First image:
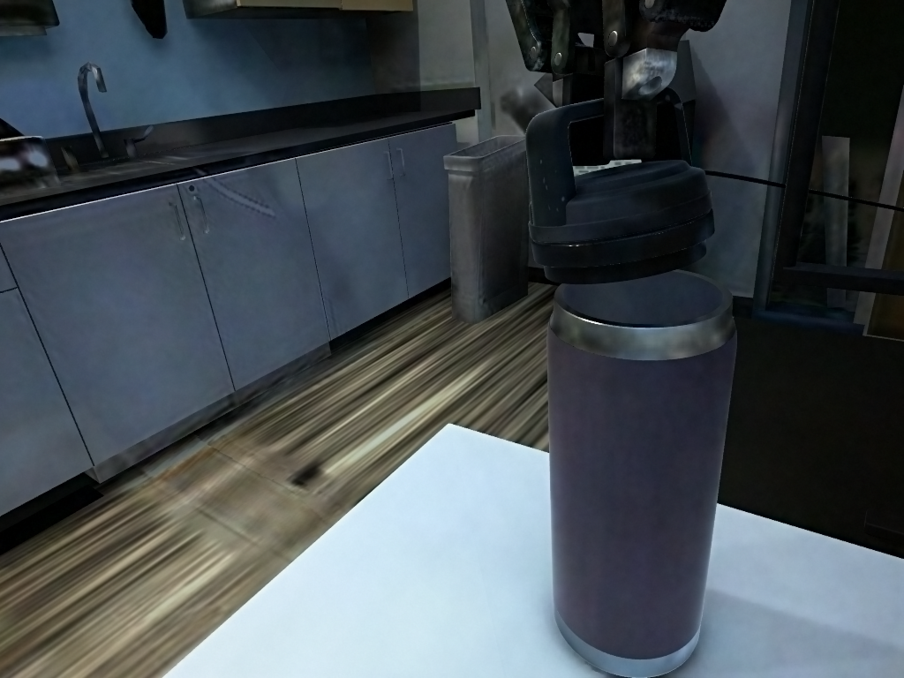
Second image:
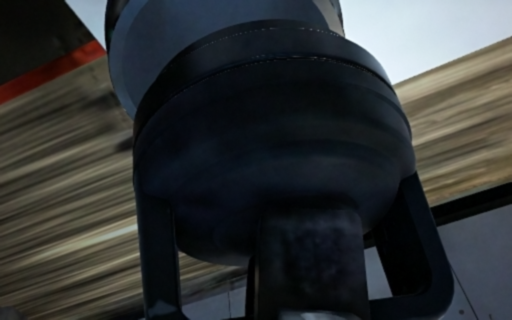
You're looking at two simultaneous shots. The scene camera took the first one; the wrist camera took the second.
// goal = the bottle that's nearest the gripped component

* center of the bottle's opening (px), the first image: (639, 293)
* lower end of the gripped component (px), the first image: (622, 261)
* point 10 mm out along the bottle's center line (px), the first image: (640, 272)
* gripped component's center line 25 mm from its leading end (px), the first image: (615, 205)
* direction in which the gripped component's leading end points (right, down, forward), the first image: [0.21, 0.93, 0.29]
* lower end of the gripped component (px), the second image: (260, 113)
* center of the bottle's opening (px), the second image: (231, 75)
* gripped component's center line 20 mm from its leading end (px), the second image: (272, 165)
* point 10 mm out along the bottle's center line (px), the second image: (233, 93)
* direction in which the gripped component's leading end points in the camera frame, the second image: [-0.15, -0.81, 0.57]
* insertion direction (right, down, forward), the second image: [-0.12, -0.70, 0.70]
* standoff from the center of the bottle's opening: 16.3 mm
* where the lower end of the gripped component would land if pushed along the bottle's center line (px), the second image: (254, 83)
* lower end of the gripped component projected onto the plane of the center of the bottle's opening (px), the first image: (621, 295)

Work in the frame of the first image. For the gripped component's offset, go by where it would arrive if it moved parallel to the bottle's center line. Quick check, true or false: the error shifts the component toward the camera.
True

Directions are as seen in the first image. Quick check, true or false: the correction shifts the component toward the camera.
False

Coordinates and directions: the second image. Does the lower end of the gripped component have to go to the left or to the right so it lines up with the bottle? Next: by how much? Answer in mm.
7.4 mm left
